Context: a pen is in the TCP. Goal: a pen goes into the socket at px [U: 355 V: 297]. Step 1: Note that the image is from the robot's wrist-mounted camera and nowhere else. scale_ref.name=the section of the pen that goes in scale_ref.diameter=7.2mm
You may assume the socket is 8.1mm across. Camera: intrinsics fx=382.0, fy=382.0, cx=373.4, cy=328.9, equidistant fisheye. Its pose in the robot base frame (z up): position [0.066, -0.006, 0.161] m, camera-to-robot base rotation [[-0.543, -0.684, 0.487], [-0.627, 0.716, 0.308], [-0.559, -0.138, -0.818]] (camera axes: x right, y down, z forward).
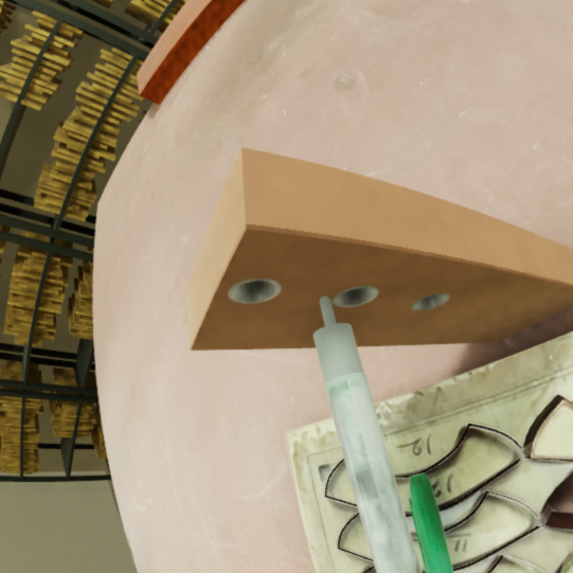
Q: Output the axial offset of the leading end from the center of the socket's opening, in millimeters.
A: 2 mm
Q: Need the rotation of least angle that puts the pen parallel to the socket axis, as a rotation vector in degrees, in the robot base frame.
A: [1, 1, -2]
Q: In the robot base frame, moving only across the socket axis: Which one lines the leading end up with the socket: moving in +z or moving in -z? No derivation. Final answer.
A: -z
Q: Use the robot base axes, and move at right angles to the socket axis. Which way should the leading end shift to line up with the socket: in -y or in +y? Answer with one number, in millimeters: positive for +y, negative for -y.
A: -1
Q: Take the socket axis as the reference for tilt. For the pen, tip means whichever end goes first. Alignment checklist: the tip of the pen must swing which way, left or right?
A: right
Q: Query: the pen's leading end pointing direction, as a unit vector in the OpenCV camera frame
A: [-0.26, -0.91, 0.31]
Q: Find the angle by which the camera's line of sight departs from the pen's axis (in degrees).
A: 65.5°
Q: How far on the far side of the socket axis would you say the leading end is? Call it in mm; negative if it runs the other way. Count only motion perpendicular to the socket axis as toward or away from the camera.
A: -8
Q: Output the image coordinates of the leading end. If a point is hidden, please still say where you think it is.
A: [323, 296]
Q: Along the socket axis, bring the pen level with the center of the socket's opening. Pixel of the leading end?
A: [322, 287]
